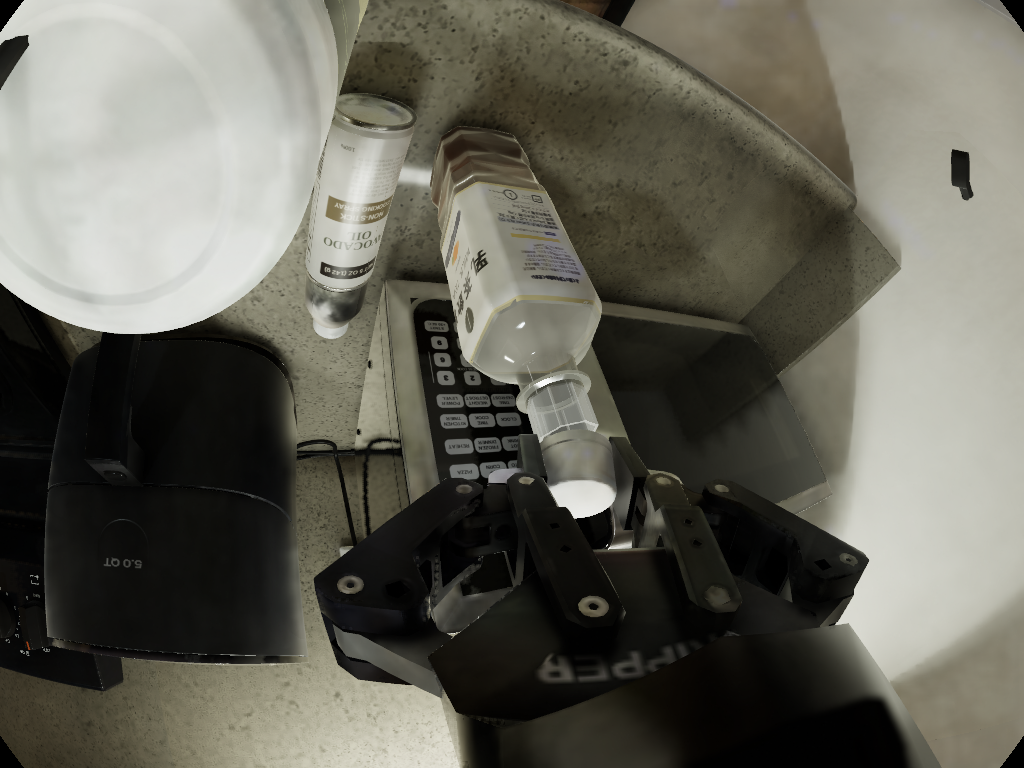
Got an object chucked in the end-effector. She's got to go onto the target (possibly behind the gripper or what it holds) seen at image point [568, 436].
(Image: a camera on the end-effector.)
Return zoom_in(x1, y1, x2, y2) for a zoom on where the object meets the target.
zoom_in(500, 380, 630, 510)
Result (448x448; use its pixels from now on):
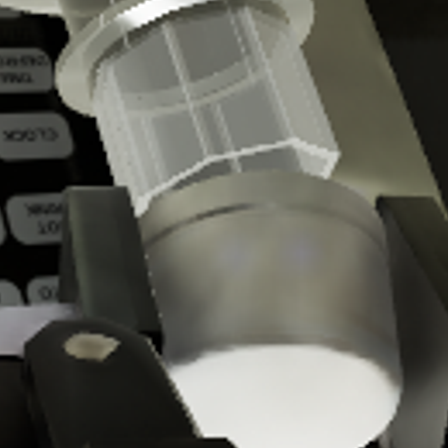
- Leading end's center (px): (250, 255)
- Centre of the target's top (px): (234, 195)
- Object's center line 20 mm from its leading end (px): (265, 402)
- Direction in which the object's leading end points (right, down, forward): [0.01, -0.69, 0.73]
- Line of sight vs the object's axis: 53 deg
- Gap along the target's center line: 7.6 mm
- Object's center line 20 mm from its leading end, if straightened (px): (301, 416)
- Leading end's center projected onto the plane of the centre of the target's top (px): (232, 197)
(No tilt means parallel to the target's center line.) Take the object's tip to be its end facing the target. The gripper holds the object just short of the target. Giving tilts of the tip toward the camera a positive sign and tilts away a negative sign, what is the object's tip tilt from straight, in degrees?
-19°
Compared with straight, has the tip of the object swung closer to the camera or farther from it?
farther
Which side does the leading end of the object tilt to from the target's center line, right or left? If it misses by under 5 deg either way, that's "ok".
Right
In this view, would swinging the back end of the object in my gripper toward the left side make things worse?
Yes
